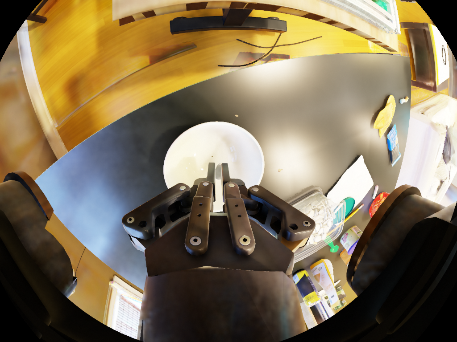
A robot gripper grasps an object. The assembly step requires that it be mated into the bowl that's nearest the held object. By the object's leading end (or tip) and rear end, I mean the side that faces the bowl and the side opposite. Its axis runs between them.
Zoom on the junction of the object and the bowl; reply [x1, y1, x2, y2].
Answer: [110, 90, 290, 270]
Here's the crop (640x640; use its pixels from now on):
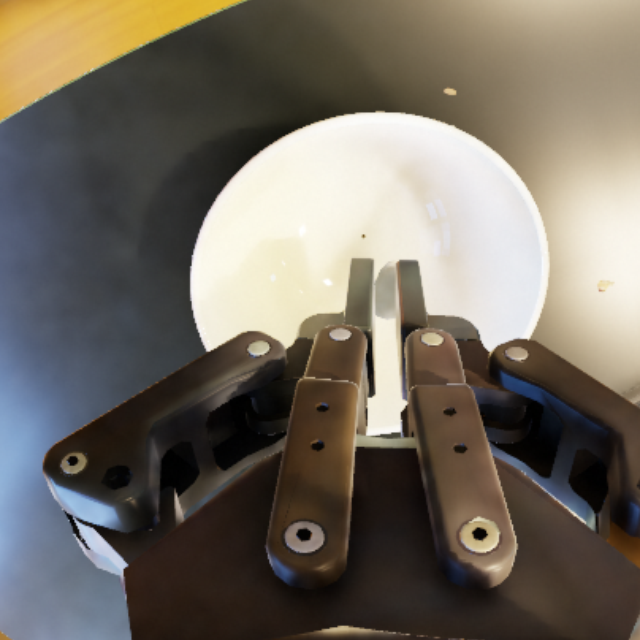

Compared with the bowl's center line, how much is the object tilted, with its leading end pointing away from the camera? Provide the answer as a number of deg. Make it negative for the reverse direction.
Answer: -3

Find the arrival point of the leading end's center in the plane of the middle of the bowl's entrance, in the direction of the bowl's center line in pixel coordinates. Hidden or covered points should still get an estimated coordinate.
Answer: (386, 275)

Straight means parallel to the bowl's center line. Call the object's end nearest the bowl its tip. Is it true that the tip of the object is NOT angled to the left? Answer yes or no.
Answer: yes

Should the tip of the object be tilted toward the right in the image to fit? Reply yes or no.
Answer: no

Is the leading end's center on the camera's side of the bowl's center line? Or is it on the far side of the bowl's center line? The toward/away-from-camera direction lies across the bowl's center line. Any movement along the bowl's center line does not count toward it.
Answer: Camera's side

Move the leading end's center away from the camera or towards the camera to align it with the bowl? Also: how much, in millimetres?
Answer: Away, 6 mm

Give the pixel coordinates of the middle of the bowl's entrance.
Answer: (375, 297)

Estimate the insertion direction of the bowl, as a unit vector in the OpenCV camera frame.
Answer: [-0.19, -0.47, 0.86]

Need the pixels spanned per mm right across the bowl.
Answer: 3.2

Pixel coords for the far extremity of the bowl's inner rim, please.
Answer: (414, 423)

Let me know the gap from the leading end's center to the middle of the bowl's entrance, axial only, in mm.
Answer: 8 mm

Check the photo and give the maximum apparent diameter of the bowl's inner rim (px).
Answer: 346 px

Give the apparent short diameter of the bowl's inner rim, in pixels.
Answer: 303 px
